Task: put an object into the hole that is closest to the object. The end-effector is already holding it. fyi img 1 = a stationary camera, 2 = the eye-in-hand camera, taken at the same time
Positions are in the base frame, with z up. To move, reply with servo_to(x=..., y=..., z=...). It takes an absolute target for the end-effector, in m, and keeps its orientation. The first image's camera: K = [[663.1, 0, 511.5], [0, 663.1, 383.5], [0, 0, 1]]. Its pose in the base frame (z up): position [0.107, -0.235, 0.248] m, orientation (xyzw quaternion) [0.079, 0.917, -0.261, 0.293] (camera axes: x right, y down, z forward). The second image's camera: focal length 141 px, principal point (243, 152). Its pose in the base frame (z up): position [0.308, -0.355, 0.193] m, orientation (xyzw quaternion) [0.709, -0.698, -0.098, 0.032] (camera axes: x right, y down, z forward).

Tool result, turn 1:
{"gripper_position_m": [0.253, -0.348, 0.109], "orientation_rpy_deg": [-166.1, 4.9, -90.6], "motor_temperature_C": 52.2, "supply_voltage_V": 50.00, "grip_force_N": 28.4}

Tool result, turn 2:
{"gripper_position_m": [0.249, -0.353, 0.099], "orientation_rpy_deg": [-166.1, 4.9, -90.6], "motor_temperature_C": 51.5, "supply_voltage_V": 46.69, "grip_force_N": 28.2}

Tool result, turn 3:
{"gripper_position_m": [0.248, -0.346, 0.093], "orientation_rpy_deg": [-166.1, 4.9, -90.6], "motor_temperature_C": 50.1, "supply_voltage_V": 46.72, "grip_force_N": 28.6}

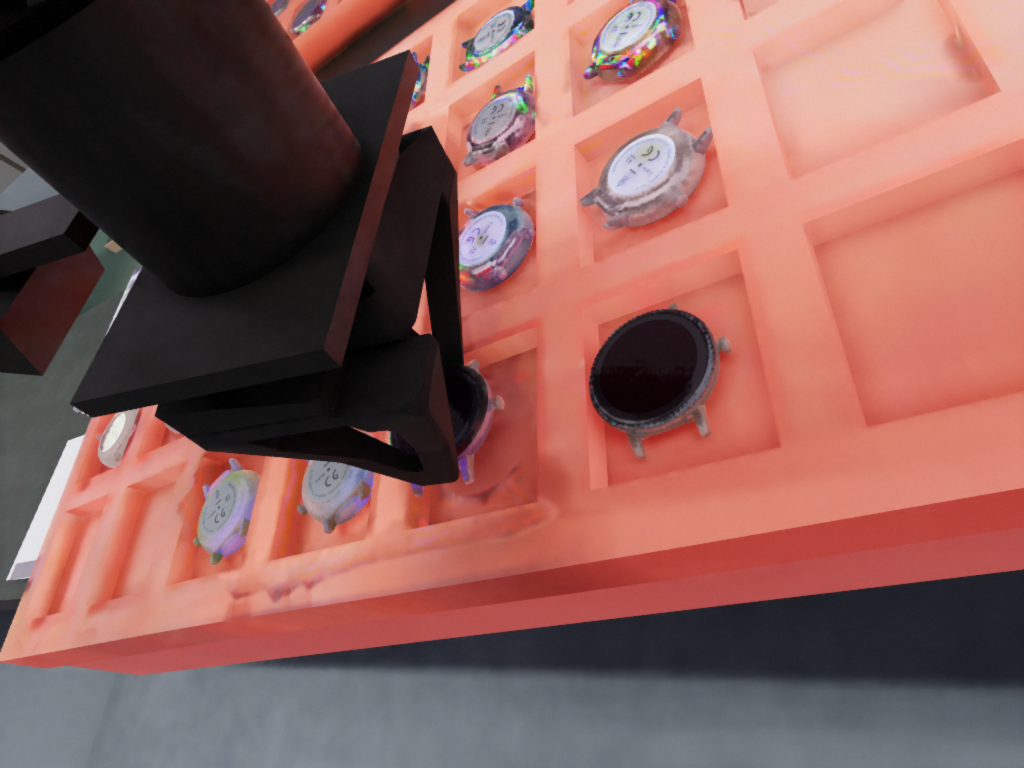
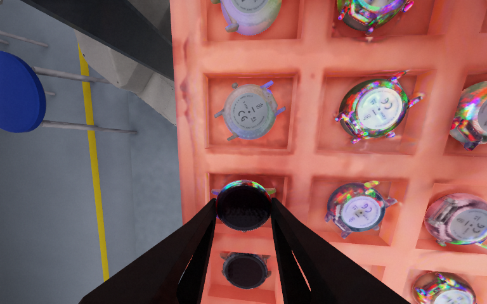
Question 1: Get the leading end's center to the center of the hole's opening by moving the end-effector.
servo_to(x=0.241, y=-0.346, z=0.090)

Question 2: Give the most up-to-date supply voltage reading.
46.72 V

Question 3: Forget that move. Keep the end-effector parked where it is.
servo_to(x=0.248, y=-0.346, z=0.093)
